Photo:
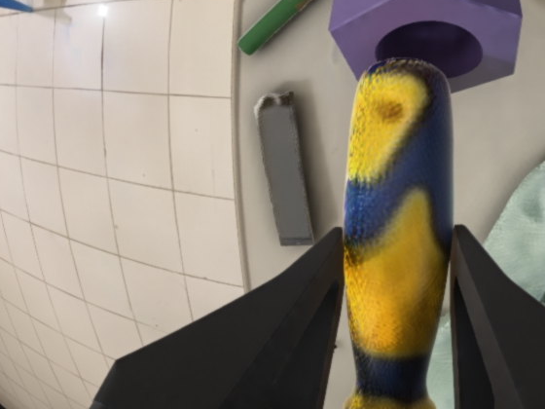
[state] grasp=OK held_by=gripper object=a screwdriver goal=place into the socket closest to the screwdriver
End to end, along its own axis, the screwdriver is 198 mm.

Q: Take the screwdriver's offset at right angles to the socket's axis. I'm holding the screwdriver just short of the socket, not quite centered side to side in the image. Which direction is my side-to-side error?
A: Leftward.
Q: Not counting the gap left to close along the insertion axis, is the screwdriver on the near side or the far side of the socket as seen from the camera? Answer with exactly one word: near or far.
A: far
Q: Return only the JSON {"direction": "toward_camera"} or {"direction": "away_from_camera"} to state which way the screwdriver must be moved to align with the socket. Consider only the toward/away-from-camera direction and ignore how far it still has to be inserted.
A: {"direction": "toward_camera"}
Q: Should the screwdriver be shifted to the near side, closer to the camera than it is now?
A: Yes
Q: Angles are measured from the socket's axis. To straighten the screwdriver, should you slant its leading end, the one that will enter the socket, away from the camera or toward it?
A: away
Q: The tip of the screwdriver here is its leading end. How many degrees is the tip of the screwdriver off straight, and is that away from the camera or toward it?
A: 7°, toward the camera
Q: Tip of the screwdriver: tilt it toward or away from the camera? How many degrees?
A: Away, 7°
